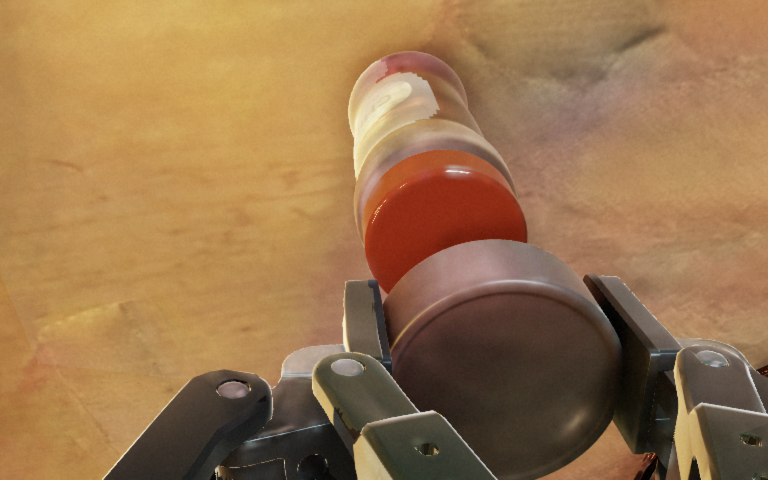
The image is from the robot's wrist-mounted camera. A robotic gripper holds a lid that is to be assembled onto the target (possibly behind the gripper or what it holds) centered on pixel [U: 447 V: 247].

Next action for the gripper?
Swing the lid's rear end 4° away from the viewer, pivoting on its leading end. Move the lid 2.2 mm to the left and 9.2 mm toward the viewer. Then slide it straight on.
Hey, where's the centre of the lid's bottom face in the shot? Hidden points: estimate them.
[484, 341]
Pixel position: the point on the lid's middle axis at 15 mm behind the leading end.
[498, 381]
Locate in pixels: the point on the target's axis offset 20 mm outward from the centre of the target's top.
[459, 291]
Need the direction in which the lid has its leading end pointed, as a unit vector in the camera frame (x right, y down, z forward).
[-0.07, -0.42, 0.91]
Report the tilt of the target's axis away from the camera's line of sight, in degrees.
31°
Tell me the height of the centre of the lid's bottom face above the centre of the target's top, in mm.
27.8 mm
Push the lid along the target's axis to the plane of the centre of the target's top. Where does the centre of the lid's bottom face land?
[464, 274]
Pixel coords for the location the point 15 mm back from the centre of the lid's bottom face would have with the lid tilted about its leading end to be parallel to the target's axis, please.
[497, 385]
